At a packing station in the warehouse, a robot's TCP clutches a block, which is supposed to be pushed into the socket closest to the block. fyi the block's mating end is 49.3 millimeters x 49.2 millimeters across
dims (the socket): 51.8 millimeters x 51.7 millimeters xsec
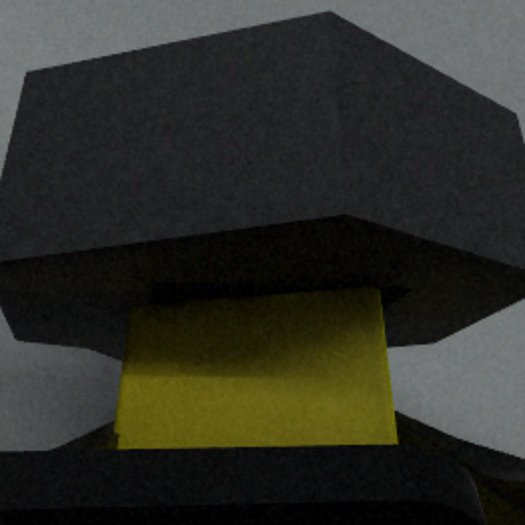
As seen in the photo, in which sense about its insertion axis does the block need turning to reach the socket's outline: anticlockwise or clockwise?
clockwise
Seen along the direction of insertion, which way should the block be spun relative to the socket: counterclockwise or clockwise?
It should be spun clockwise.
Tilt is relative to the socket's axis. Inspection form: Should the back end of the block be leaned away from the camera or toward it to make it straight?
The back end should be leaned 8° away from the camera.
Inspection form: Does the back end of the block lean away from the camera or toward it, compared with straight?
The back end leans 8° toward the camera.
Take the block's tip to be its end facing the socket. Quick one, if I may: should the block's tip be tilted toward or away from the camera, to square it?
Toward
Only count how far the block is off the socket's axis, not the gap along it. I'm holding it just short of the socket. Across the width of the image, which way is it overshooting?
To the right.
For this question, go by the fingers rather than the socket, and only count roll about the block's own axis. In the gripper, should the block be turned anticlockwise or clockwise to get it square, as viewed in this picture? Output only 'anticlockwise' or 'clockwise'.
clockwise
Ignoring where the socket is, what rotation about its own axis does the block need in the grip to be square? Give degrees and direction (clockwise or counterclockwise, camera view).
8° clockwise
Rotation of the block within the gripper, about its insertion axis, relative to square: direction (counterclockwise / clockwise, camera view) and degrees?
counterclockwise, 8°
